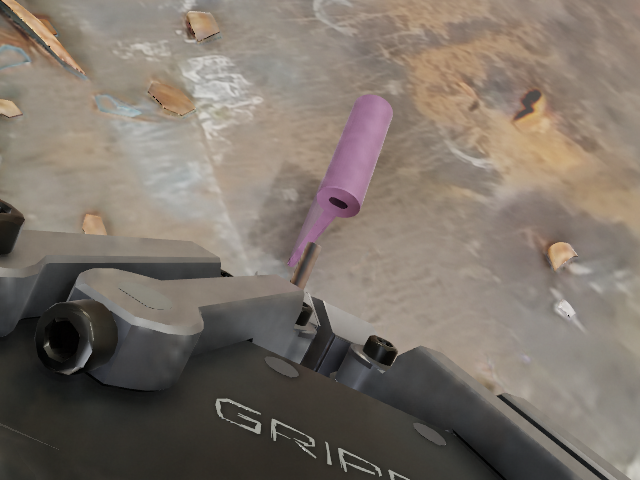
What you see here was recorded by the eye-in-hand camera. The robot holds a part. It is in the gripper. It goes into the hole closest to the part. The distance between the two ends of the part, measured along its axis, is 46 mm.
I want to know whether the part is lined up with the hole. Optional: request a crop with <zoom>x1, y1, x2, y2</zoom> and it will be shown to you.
<zoom>230, 170, 380, 320</zoom>
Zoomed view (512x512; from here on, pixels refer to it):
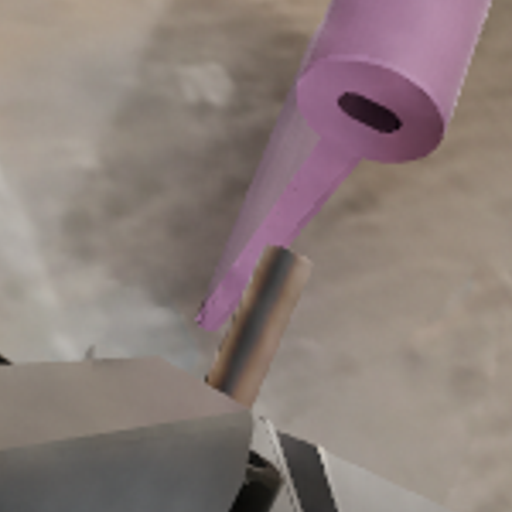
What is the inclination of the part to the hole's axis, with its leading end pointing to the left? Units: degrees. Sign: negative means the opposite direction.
-1
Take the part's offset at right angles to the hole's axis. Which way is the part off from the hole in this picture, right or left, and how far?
Left, 2.2 mm
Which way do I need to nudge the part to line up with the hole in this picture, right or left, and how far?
Right, 2.2 mm
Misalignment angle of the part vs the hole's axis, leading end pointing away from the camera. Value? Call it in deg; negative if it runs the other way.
-12
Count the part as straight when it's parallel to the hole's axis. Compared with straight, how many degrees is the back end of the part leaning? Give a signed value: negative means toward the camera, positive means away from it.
+12°
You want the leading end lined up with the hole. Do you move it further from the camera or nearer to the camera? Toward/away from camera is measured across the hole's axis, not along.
Further
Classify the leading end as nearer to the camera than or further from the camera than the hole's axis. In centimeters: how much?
Nearer, 0.47 cm
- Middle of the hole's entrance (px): (369, 113)
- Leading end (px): (289, 253)
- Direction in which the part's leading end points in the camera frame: [0.36, -0.86, 0.36]
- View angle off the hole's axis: 53°
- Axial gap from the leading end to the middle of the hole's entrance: 2.04 cm
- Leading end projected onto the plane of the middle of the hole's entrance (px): (358, 75)
